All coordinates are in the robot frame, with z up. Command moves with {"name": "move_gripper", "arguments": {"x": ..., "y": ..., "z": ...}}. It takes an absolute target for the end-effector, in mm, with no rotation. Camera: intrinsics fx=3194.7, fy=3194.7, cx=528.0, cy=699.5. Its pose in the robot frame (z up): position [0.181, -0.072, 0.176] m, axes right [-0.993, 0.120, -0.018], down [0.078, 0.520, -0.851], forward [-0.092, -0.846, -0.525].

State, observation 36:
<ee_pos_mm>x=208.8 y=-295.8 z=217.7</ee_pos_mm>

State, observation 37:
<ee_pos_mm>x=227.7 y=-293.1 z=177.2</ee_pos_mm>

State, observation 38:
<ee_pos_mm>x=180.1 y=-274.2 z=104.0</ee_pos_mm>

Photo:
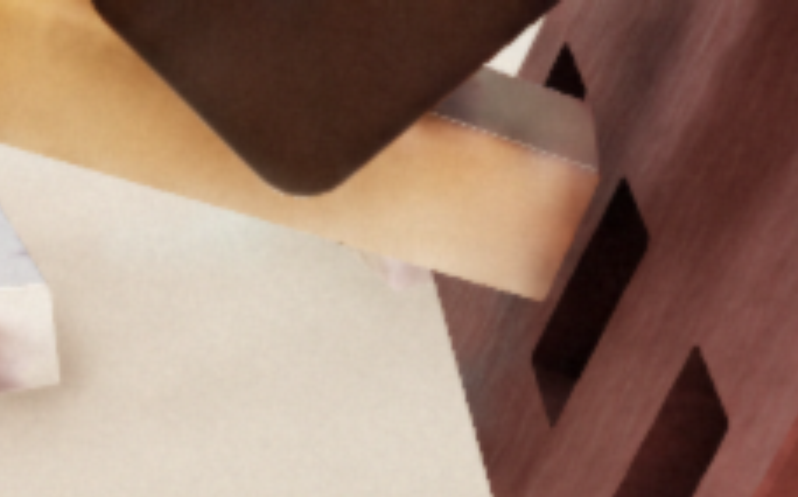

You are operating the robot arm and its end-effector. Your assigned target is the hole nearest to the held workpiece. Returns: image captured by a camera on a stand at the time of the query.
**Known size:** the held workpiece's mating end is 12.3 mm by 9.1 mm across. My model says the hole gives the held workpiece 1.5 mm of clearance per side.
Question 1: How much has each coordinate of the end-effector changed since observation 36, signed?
x=-28.7 y=21.6 z=-113.7
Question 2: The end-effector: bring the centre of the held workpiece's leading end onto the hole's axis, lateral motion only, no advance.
{"name": "move_gripper", "arguments": {"x": 182.3, "y": -271.0, "z": 99.6}}
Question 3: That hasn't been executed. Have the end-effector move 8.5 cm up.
{"name": "move_gripper", "arguments": {"x": 180.1, "y": -274.2, "z": 189.0}}
